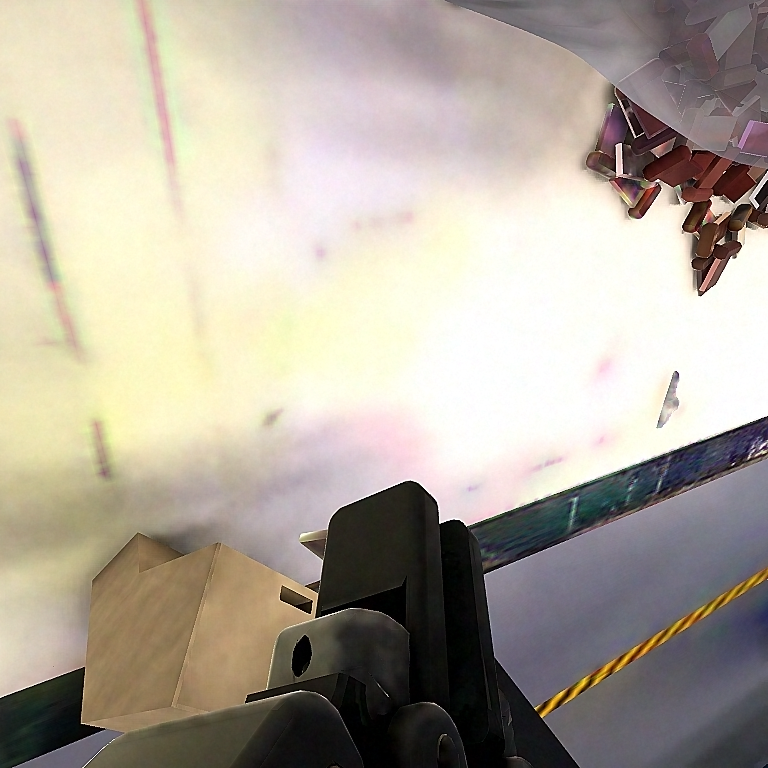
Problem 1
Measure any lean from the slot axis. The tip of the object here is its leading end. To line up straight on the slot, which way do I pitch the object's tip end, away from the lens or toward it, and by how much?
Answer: Toward the lens, 2.8°
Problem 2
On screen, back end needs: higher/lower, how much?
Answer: Higher, 7.9°
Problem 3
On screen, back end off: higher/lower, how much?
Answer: Lower, 7.9°
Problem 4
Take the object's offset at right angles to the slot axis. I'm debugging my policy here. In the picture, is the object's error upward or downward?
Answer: Upward
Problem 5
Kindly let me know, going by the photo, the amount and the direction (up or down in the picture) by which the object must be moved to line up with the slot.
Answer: Down, 9.9 mm
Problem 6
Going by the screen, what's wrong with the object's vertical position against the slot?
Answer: It's high
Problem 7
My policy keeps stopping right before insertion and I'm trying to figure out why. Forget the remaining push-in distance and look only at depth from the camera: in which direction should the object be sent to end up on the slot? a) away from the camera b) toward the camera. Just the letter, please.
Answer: a
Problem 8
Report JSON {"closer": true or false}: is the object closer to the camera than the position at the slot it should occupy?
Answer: {"closer": true}
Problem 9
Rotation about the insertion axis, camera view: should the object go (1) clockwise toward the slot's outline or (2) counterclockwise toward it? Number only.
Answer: 2
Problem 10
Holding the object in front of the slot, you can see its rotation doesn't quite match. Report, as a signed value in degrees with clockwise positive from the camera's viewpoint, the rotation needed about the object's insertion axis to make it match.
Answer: -4.9 degrees
